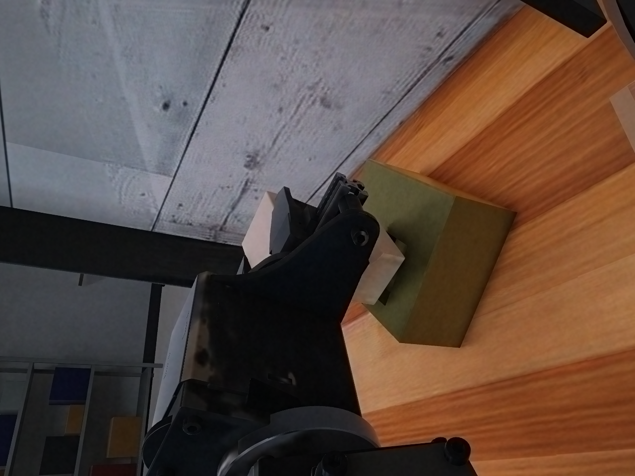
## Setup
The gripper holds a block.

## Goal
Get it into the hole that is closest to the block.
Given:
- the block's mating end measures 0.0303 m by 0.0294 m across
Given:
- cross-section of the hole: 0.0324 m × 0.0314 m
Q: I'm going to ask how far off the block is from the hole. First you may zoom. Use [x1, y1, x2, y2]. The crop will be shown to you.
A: [190, 120, 470, 400]
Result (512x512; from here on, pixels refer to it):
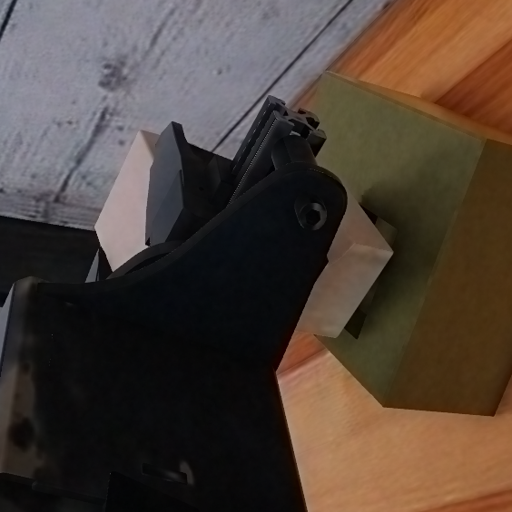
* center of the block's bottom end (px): (341, 261)
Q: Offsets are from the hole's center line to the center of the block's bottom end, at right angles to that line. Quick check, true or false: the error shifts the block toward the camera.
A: True
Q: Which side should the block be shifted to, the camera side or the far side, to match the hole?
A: The far side, 6.0 mm.
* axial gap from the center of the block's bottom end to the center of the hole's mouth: 6.1 mm
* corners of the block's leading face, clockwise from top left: (346, 185), (396, 252), (336, 340), (295, 269)
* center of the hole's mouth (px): (347, 263)
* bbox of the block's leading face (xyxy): [295, 185, 396, 340]
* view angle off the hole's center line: 56 degrees
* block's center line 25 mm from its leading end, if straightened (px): (260, 247)
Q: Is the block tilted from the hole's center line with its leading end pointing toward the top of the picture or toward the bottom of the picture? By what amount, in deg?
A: down, 1 degree
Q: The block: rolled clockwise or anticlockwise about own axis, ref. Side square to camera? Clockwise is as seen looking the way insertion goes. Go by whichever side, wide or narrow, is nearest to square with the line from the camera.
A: clockwise
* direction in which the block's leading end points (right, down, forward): [0.85, 0.18, 0.50]
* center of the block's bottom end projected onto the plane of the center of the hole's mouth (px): (360, 264)
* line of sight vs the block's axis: 52 degrees
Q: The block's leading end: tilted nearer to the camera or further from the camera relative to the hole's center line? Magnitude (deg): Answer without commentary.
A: further, 4 degrees
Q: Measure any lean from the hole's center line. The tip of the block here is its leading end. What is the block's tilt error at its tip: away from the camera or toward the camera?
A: The tip is off by 4° away from the camera.
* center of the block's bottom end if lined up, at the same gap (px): (329, 260)
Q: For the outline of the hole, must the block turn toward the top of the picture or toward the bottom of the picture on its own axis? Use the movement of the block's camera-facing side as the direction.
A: up
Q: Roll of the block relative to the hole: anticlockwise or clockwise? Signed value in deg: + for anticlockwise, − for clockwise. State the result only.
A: -16
